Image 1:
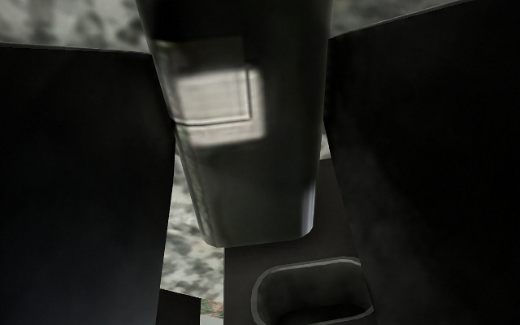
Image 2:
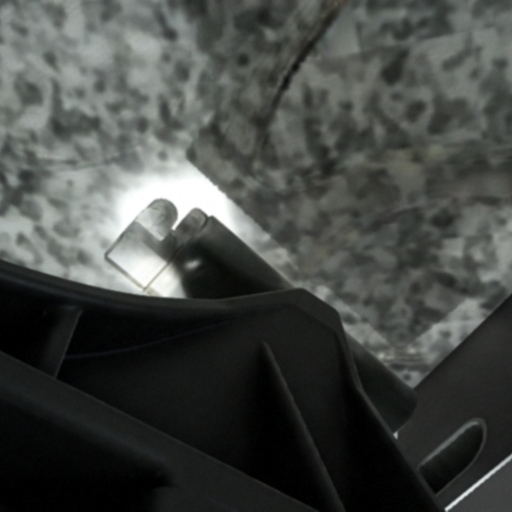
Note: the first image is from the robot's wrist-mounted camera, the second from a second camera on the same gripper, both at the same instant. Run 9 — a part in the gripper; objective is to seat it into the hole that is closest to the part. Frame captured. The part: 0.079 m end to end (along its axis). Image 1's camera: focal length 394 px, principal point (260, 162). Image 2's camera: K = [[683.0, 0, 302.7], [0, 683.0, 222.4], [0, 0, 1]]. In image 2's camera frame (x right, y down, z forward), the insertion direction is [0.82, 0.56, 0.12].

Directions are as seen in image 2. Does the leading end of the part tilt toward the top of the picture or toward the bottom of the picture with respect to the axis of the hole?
Down
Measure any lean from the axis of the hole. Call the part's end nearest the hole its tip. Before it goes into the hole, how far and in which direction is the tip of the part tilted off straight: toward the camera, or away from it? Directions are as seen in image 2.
5° away from the camera
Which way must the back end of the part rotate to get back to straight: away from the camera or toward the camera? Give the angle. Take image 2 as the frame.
Away from the camera, 5°
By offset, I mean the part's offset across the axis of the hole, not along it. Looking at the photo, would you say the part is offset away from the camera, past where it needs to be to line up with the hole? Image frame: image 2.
Yes
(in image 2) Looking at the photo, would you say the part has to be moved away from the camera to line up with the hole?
No
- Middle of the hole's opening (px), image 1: (315, 291)
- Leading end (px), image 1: (257, 223)
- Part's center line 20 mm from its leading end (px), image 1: (250, 155)
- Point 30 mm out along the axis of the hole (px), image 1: (296, 198)
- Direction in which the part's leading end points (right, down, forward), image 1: [0.06, 0.72, 0.70]
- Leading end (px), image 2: (385, 426)
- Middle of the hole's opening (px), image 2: (445, 462)
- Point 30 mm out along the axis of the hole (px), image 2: (338, 392)
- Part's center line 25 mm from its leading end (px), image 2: (311, 365)
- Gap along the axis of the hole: 11 mm
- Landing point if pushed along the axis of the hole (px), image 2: (419, 449)
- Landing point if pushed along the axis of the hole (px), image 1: (266, 251)
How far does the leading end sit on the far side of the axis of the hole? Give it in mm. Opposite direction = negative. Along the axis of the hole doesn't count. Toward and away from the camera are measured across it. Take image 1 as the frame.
13
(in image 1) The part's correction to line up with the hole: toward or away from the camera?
Toward
